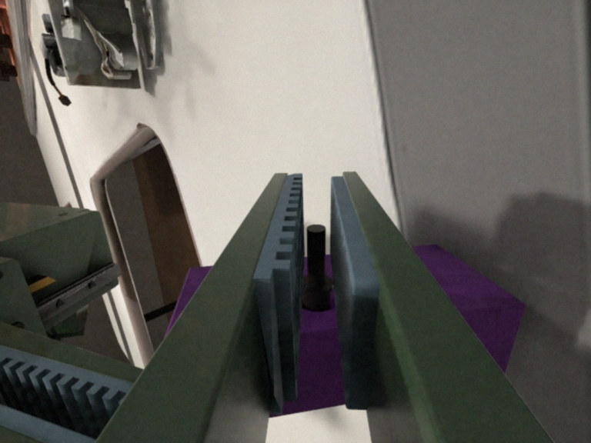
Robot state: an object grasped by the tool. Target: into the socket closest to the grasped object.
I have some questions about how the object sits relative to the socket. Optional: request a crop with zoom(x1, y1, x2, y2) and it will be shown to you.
zoom(240, 210, 390, 360)
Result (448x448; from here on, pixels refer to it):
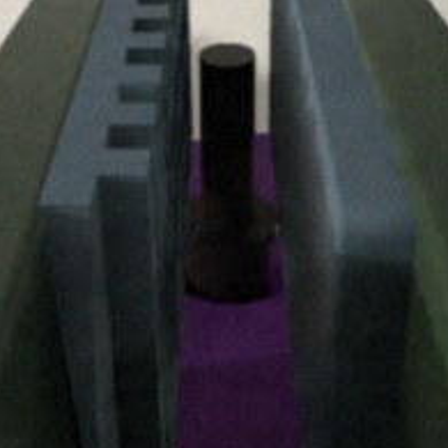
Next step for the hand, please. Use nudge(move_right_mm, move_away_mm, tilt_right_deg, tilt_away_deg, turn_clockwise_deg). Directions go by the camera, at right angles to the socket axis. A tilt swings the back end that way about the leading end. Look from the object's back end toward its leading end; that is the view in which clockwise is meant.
nudge(0.1, 1.6, 0, 3, 0)
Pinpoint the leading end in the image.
[228, 268]
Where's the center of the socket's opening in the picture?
[229, 263]
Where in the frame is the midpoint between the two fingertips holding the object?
[224, 18]
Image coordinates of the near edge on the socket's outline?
[229, 305]
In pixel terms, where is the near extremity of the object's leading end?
[228, 297]
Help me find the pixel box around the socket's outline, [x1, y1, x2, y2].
[164, 227, 295, 304]
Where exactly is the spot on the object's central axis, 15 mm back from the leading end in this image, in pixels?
[227, 134]
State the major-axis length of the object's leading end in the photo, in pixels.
84
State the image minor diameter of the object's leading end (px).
54
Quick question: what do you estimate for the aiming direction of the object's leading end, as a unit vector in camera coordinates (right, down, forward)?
[0.03, 0.92, 0.39]
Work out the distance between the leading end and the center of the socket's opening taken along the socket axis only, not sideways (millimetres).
1
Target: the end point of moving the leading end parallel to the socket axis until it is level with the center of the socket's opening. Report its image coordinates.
[228, 273]
